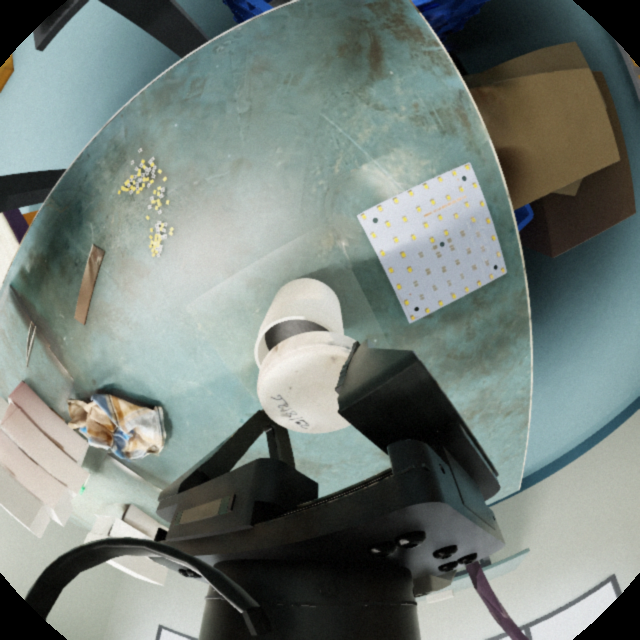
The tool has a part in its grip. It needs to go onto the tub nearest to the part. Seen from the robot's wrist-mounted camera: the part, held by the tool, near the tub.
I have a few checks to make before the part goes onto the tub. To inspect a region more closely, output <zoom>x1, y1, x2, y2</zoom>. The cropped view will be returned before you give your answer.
<zoom>220, 240, 460, 480</zoom>
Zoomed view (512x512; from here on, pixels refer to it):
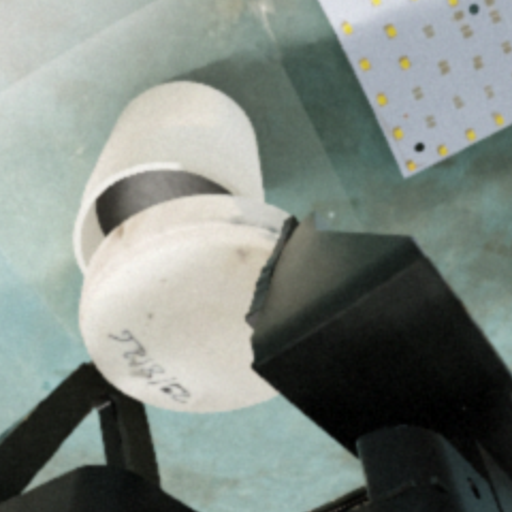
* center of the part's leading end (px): [207, 295]
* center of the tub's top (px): [168, 250]
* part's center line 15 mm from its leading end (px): [212, 338]
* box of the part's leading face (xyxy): [83, 192, 328, 373]
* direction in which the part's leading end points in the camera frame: [-0.08, -0.51, 0.85]
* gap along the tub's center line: 0.015 m
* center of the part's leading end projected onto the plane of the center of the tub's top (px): [208, 261]
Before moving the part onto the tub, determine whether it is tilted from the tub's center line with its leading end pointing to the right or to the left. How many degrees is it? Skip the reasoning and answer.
left, 6°
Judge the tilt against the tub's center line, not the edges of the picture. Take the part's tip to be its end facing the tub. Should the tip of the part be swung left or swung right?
It should be swung right.
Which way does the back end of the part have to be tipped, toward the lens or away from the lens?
Toward the lens
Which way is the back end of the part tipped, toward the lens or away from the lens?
Away from the lens
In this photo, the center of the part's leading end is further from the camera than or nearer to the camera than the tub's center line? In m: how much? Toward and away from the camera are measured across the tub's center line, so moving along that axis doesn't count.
further, 0.002 m
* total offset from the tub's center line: 0.011 m
